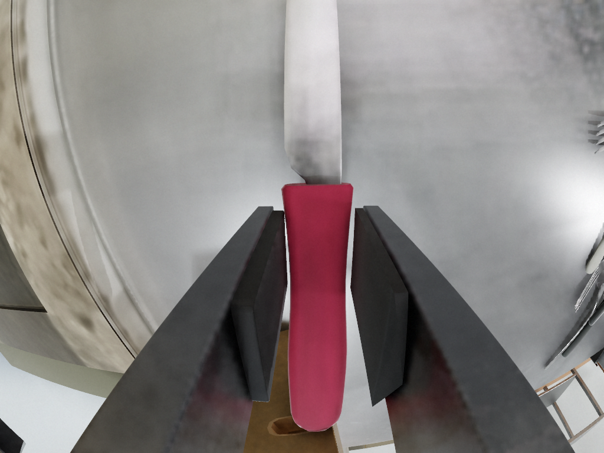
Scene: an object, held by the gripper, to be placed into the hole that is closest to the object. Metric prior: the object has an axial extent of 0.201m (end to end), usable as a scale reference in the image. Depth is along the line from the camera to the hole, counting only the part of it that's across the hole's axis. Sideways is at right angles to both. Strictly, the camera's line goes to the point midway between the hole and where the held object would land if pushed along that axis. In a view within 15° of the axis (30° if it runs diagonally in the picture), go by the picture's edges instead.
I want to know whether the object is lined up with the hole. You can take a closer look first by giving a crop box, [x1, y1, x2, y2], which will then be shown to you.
[170, 193, 430, 453]
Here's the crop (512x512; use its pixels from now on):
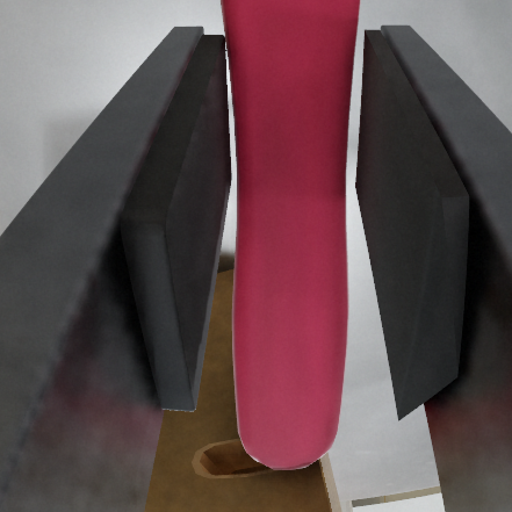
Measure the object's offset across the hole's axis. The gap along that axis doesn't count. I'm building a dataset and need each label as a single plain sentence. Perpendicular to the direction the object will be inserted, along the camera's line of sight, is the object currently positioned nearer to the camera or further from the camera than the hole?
It is positioned nearer to the camera.
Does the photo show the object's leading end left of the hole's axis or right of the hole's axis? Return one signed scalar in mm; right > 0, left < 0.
7.1
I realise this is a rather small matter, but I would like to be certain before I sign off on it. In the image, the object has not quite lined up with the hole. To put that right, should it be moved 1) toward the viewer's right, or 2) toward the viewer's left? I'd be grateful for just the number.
2
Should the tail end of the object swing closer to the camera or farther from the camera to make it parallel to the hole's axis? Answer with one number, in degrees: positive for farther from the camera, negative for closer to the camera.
0
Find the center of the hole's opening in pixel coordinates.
[245, 456]
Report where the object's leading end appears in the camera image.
[287, 461]
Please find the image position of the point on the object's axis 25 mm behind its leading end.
[290, 394]
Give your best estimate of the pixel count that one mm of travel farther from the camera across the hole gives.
3.6
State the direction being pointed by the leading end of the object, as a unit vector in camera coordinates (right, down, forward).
[0.02, 0.96, 0.28]
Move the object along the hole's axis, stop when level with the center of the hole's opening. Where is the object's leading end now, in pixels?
[291, 467]
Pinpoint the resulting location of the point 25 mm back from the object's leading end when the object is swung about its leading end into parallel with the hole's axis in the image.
[256, 413]
